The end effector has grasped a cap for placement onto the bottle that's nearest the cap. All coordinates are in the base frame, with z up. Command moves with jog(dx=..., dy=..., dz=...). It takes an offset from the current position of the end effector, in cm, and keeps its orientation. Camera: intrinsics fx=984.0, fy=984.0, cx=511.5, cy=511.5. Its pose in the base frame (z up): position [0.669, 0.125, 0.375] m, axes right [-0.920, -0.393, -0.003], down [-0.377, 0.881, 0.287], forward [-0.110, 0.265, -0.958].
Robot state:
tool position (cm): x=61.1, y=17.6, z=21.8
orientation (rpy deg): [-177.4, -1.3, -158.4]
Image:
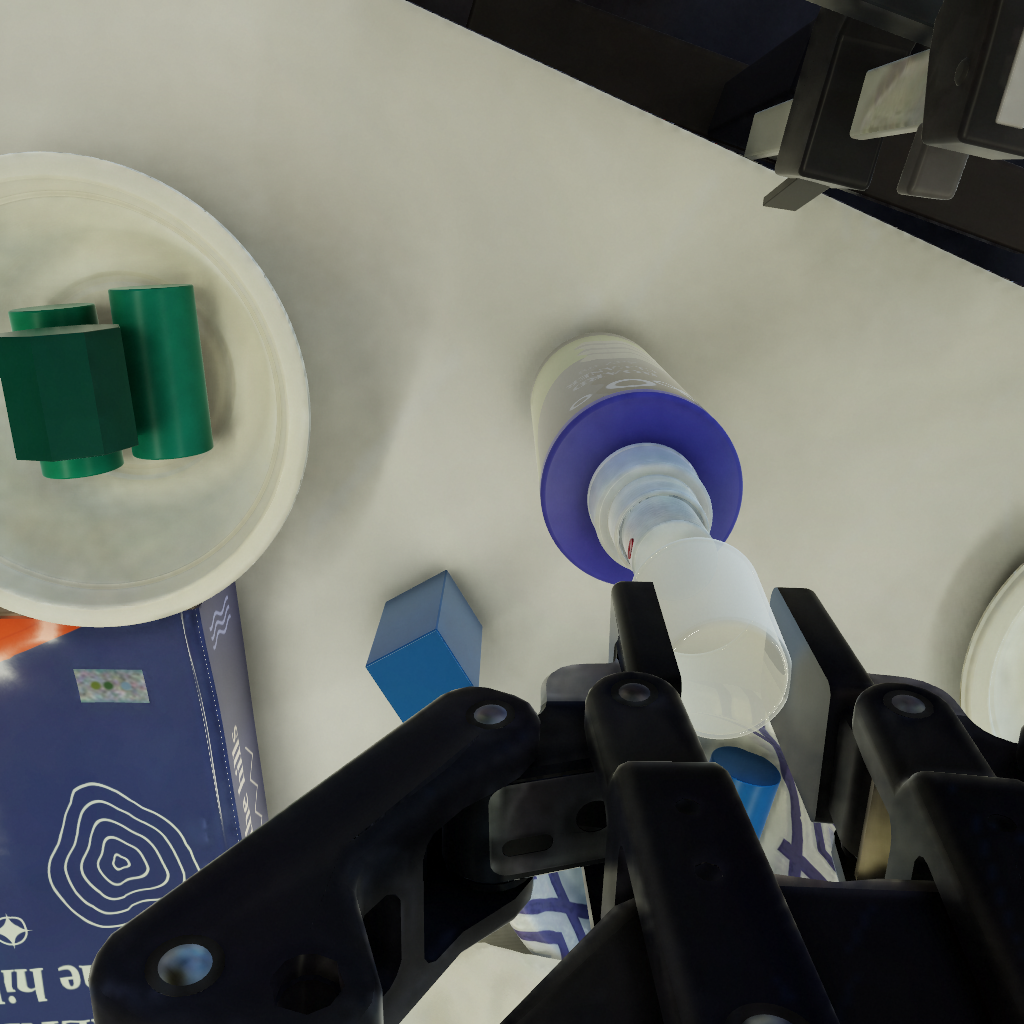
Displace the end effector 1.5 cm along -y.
jog(dx=0.0, dy=-1.5, dz=0.0)

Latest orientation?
[-177.4, -1.3, -158.4]
